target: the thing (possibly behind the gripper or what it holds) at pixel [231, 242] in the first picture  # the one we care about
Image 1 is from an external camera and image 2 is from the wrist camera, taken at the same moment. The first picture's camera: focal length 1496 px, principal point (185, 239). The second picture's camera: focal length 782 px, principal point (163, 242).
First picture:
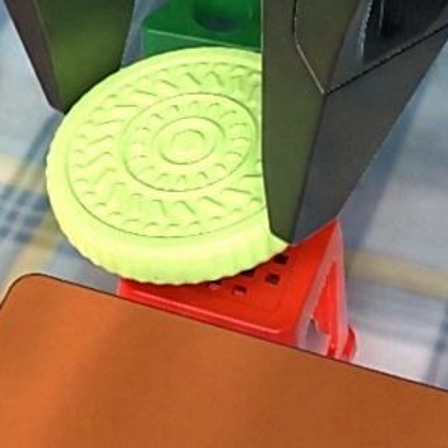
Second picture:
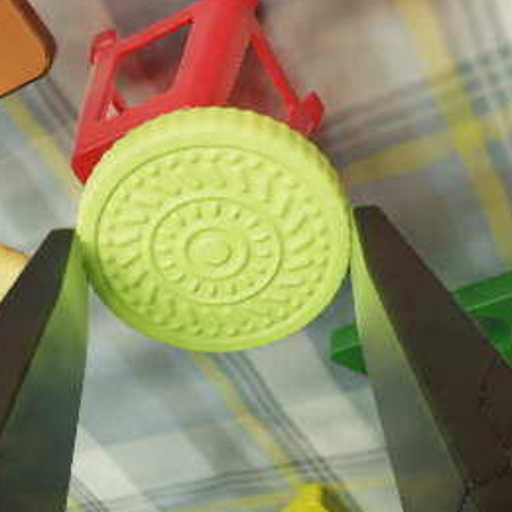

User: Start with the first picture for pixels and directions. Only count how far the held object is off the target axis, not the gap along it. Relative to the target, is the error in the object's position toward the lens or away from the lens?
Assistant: Away from the lens
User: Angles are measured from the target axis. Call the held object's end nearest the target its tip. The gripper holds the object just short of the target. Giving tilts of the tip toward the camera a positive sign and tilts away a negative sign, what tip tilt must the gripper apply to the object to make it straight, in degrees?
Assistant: -2°
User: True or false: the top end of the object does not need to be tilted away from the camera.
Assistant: True
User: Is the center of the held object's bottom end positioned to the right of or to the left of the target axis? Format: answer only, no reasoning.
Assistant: Left
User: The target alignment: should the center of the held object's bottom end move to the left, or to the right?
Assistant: Right
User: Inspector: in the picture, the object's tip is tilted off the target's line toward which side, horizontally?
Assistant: Right
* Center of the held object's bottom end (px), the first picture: (195, 176)
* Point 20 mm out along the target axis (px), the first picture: (235, 153)
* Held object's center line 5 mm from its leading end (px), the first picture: (190, 153)
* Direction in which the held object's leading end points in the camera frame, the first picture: [0.16, 0.67, 0.72]
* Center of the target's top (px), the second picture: (169, 193)
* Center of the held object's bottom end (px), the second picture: (213, 226)
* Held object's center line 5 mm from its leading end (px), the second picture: (213, 243)
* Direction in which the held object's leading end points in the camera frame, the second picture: [0.06, -0.58, 0.82]
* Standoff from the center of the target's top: 7.5 mm
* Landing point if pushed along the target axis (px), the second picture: (220, 199)
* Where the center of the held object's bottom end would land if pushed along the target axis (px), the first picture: (194, 208)
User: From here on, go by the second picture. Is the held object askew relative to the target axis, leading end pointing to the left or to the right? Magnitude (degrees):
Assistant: Left, 7 degrees
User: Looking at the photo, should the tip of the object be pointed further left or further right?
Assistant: It should be pointed further right.
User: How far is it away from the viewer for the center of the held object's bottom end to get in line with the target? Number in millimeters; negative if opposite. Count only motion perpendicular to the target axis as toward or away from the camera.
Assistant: 1.9
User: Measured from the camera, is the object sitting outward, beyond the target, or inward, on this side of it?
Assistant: Inward
